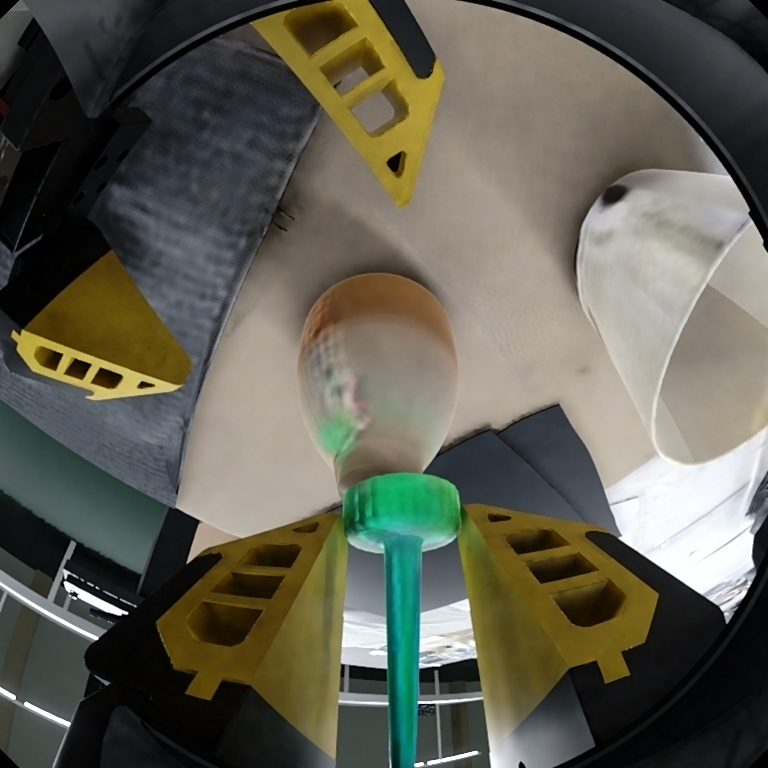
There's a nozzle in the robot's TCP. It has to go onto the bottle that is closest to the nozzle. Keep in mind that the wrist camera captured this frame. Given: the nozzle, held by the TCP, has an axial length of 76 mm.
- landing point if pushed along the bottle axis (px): x=400, y=485
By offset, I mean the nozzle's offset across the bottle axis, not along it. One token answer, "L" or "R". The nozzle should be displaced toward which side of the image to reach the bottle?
L
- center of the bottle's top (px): x=378, y=491
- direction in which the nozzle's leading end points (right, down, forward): [-0.02, -0.74, 0.67]
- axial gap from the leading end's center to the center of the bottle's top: 4.2 mm
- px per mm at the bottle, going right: 3.4
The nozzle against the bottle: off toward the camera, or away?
toward the camera
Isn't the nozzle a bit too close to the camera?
Yes
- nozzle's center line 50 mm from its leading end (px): x=409, y=681
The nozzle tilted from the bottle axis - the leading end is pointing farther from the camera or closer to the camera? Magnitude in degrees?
closer, 10°
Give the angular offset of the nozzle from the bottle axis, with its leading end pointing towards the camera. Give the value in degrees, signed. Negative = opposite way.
10
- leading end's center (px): x=400, y=497
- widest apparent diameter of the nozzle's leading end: 115 px
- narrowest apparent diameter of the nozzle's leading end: 47 px
